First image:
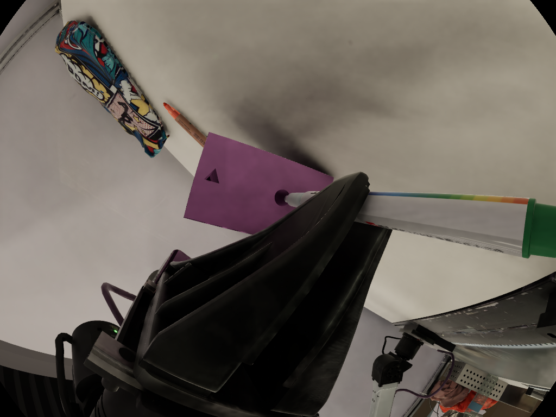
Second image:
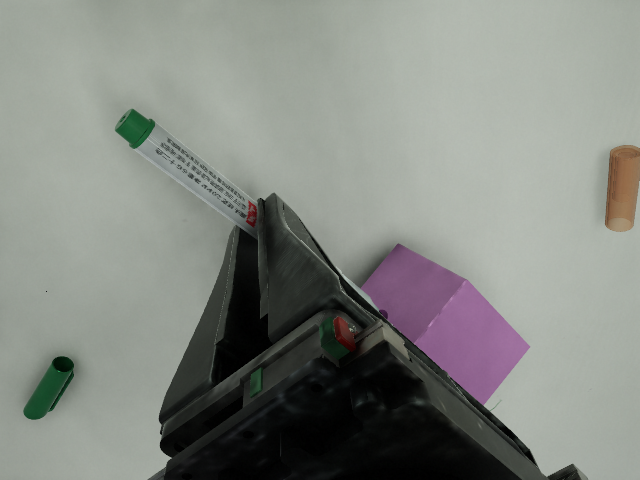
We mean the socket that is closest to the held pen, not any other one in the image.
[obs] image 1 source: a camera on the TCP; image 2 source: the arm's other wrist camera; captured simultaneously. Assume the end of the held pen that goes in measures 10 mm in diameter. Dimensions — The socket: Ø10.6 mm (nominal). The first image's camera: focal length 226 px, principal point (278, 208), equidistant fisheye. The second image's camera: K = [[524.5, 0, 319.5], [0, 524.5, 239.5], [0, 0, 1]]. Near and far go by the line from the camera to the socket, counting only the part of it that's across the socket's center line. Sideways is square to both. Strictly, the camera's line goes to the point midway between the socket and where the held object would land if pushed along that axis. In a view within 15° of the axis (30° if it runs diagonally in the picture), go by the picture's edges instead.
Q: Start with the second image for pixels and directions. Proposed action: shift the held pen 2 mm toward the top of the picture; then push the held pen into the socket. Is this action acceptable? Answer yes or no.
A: No. That move goes the wrong way. Tilt the held pen's tail end 2° toward the top of the picture and 4° away from the viewer, pivoting on its leading end. Move the held pen 2 mm toward the bottom of the picture. Then slide it straight in.
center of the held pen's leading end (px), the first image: (285, 198)
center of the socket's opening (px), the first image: (282, 197)
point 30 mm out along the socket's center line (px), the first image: (306, 196)
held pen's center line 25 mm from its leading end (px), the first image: (302, 200)
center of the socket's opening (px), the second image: (378, 319)
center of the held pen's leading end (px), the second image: (380, 315)
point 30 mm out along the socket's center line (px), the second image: (335, 283)
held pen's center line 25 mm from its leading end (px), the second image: (345, 289)
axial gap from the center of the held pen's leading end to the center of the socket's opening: 0 mm
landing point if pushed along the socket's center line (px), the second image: (380, 316)
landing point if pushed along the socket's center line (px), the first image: (285, 198)
